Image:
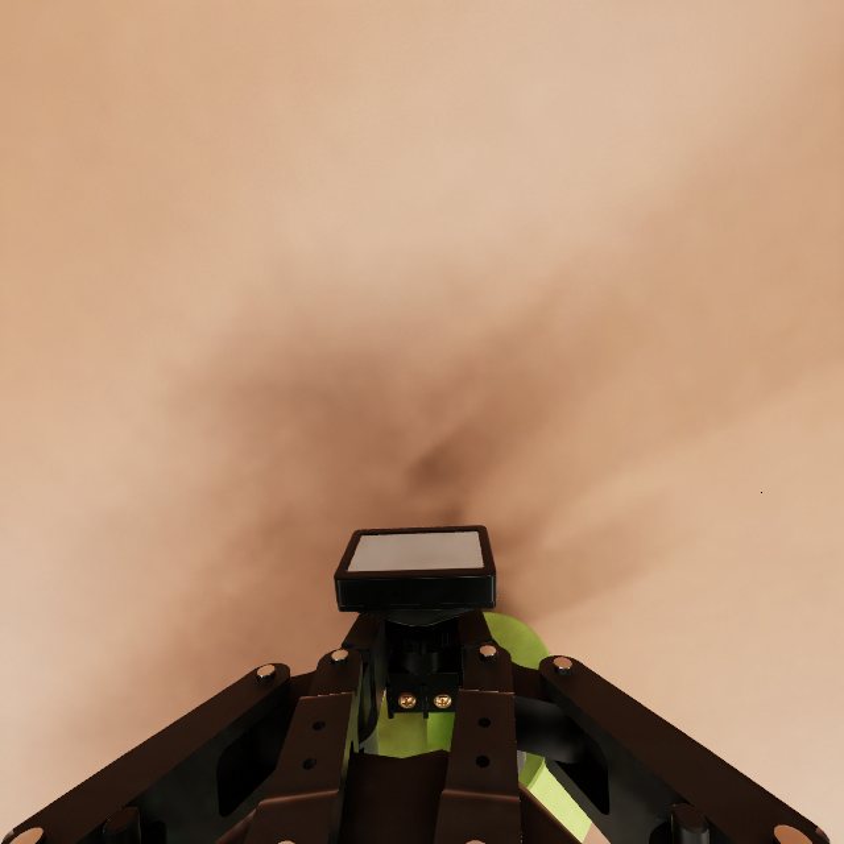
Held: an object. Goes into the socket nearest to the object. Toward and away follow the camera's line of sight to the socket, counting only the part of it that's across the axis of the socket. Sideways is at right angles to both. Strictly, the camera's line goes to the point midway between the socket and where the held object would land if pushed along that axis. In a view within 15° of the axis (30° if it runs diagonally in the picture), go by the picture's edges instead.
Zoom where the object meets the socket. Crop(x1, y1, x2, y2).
crop(230, 430, 620, 820)
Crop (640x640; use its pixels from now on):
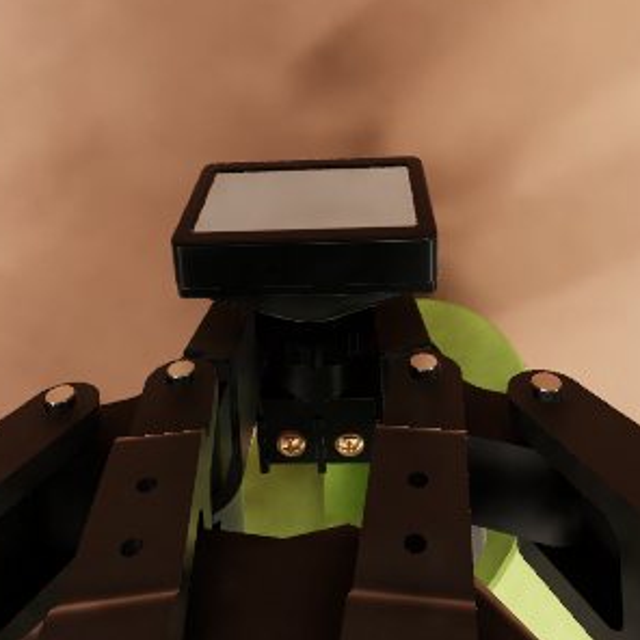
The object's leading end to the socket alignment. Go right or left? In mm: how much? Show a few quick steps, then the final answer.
Leading end at [324, 427], socket at [378, 443]
Gap along the axis ≈ 9.5 mm
Pushed straight in, it lands at [344, 452]
Its miss has a component of 32.2 px left
Scale that way ≈ 4.7 px/mm
Offset = 32.2 / 4.7 = 6.9 mm
Answer: right, 6.9 mm
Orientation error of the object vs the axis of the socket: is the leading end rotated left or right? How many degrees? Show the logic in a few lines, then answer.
Leading end at [324, 427]
50 mm back along its center line: [309, 232]
If it were straight, that would be at [204, 280]
The difference has a component of 111.9 px right
At about 5.01 px/mm, that's 111.9 / 5.01 = 22.3 mm
Its tail end leans asin(22.3 / 50) = 26° that way, so its leading end points left
Answer: left, 26°
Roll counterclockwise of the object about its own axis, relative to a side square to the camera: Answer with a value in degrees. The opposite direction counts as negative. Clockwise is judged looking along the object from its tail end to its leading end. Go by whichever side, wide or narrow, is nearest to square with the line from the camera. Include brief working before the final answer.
Across its leading end, its midline runs from [266, 428] to [382, 427]
Square to the camera, that would run from [266, 433] to [381, 422]
So it's rolled about 6° clockwise
Answer: -6
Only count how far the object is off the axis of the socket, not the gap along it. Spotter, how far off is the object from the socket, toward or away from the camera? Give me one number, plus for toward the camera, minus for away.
-5.6 mm
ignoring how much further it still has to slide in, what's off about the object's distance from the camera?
it's too far
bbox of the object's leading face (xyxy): [260, 386, 384, 474]
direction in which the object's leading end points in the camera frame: [0.06, 0.98, 0.21]
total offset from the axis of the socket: 8.8 mm
